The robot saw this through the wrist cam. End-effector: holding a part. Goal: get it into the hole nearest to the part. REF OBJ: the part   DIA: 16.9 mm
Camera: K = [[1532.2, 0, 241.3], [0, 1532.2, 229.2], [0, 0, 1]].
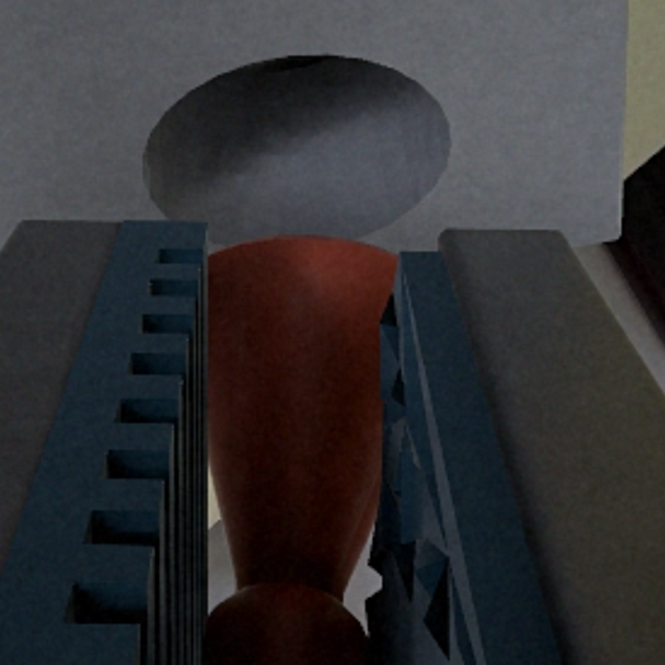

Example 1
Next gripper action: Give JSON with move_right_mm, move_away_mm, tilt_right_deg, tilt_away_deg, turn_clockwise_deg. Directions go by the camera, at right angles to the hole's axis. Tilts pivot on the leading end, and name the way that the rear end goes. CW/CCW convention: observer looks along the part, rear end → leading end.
{"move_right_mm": 0.1, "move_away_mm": -1.6, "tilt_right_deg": 11, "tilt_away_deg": -2, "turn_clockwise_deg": 0}

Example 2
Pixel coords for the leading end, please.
(315, 311)

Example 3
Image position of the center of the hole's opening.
(296, 161)

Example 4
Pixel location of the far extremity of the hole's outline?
(308, 250)

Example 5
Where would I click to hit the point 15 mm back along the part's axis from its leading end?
(292, 557)

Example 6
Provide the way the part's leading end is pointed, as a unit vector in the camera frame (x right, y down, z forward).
[0.11, -0.83, 0.55]

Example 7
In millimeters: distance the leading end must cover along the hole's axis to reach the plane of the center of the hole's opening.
10 mm

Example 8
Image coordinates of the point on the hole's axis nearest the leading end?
(315, 295)

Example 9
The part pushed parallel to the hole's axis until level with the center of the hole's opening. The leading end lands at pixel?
(297, 177)
